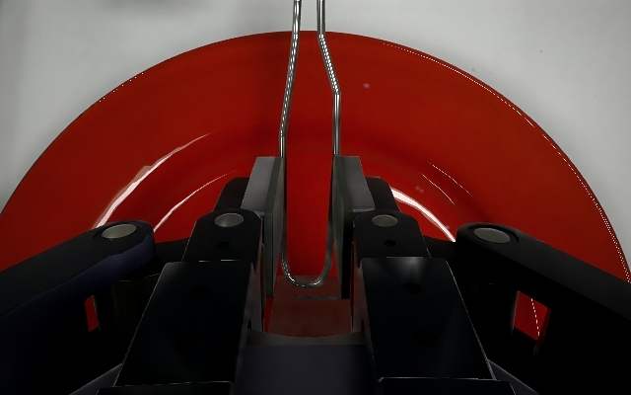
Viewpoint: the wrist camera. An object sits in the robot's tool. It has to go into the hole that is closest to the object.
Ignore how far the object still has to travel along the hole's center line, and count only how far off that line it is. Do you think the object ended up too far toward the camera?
Yes
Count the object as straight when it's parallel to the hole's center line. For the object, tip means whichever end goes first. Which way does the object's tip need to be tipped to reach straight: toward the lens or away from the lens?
Toward the lens, by 10°.
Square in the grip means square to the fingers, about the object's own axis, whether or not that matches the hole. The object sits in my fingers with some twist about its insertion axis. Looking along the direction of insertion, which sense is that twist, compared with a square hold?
Clockwise
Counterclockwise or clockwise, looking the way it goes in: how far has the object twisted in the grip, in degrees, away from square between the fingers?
clockwise, 15 degrees
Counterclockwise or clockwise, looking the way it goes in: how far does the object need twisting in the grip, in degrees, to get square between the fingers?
counterclockwise, 15 degrees
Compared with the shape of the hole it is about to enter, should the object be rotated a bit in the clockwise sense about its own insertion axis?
No
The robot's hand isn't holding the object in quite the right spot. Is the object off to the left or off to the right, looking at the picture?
It's off to the left.
